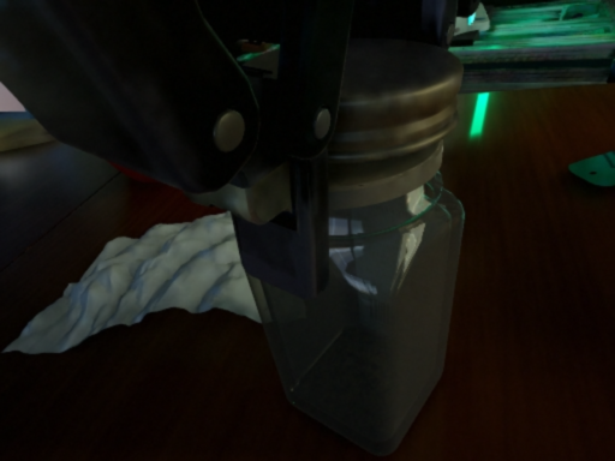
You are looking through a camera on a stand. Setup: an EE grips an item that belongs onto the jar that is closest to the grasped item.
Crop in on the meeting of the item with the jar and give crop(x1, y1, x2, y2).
crop(170, 0, 500, 330)
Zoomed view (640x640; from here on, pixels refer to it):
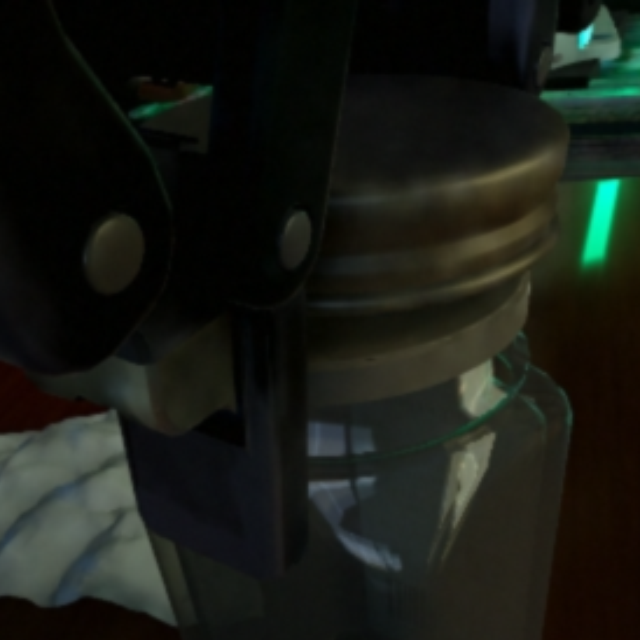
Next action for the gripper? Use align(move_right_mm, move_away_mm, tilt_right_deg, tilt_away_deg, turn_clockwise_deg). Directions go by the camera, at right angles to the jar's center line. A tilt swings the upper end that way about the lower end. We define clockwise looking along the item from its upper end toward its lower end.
align(-1.2, -3.8, -5, 2, 0)
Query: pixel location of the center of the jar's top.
x=336, y=279
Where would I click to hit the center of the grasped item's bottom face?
x=341, y=225
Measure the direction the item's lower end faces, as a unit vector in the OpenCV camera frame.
[0.06, 0.78, 0.62]
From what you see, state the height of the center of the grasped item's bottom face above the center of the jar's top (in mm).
4.9 mm
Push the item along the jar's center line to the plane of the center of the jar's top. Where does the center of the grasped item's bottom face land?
x=345, y=265
